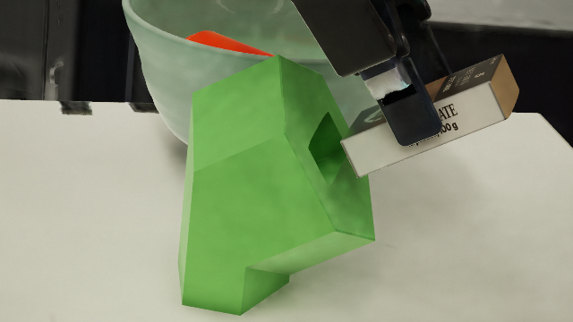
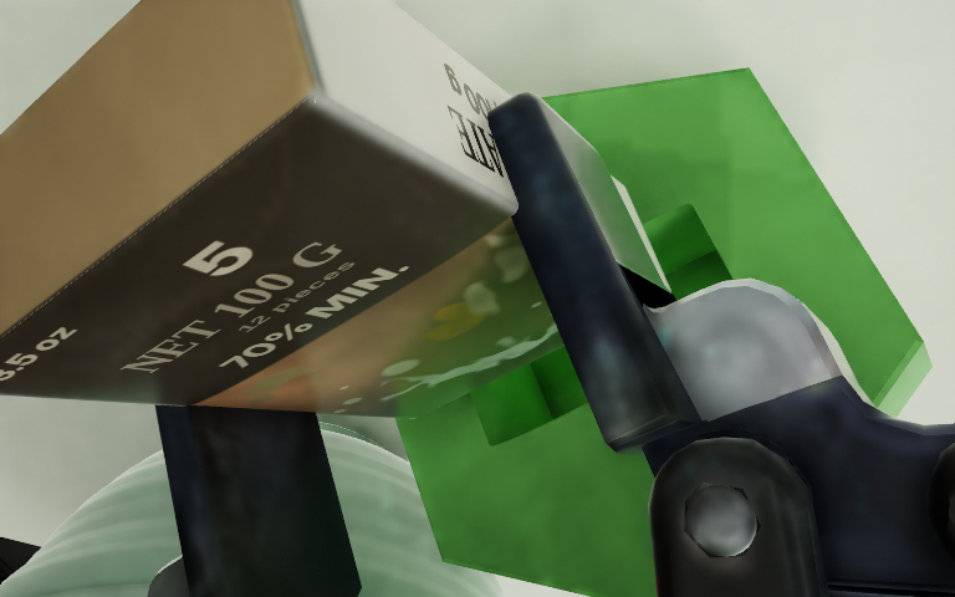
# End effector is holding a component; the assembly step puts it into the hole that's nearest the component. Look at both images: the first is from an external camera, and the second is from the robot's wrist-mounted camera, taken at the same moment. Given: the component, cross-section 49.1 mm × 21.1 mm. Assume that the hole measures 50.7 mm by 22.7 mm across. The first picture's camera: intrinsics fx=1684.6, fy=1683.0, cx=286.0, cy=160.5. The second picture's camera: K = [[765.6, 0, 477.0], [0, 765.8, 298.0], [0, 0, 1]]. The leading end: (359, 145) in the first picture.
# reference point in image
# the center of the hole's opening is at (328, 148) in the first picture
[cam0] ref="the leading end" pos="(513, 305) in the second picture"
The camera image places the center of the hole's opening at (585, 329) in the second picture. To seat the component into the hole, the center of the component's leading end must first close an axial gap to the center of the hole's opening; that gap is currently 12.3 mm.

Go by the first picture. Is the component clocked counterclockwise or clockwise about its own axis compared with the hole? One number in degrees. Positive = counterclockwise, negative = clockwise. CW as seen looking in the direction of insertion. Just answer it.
-3
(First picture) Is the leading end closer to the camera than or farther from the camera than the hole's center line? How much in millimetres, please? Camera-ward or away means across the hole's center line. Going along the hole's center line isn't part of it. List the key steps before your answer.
The first picture: leading end at (359, 145), hole at (328, 148)
The second picture: leading end at (513, 305), hole at (585, 329)
Let g be the gap along the axis, d the offset away from the first picture's camera, and s the offset downward in the first picture
s ≈ 4.1 mm
In the first picture it looks 13.7 mm out along the axis: 0.95 g + 0.31 d = 13.7
In the second picture it looks 12.1 mm out along the axis: 0.42 g + 0.8 d + 0.43 s = 12.1
Solving: g = 12.3 mm, d = 6.5 mm
Answer: 6.5 mm farther
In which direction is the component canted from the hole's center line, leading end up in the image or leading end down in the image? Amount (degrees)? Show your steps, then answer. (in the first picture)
Leading end at (359, 145)
50 mm back along its center line: (457, 105)
If it were straight, that would be at (456, 104)
The difference has a component of 1.7 px down in the image
At about 2.21 px/mm, that's 1.7 / 2.21 = 0.8 mm
Its back end leans asin(0.8 / 50) = 1° that way, so its leading end points up in the image
Answer: 1° up
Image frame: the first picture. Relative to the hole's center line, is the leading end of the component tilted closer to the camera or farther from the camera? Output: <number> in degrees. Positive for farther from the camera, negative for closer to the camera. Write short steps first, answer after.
Leading end at (359, 145)
50 mm back along its center line: (457, 105)
If it were straight, that would be at (456, 104)
The difference has a component of 0.2 px closer to the camera
At about 0.51 px/mm, that's 0.2 / 0.51 = 0.4 mm
Its back end leans asin(0.4 / 50) = 0° that way
Answer: 0
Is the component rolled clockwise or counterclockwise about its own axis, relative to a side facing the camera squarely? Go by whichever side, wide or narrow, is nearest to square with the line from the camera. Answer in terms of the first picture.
Counterclockwise
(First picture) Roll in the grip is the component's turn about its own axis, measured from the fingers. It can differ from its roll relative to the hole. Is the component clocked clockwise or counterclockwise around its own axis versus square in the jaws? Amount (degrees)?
2° clockwise
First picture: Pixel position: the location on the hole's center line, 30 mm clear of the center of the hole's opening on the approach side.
(386, 124)
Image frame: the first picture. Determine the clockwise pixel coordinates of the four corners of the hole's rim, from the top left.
(327, 109), (348, 151), (329, 189), (306, 145)
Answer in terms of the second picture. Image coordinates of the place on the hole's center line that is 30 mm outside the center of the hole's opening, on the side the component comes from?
(496, 304)
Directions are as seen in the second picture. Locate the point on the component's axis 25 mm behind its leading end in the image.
(424, 276)
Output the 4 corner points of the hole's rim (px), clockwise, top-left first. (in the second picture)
(449, 339), (686, 195), (754, 316), (491, 451)
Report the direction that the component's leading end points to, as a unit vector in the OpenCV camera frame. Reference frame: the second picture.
[0.52, 0.16, 0.84]
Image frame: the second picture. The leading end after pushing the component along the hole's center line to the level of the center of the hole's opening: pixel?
(547, 315)
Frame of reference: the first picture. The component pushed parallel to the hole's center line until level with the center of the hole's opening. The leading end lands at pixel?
(335, 155)
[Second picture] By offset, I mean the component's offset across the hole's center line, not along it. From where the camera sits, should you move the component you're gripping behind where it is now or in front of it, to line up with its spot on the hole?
In front
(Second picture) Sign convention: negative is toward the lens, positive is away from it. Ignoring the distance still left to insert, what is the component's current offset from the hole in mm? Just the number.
7.6
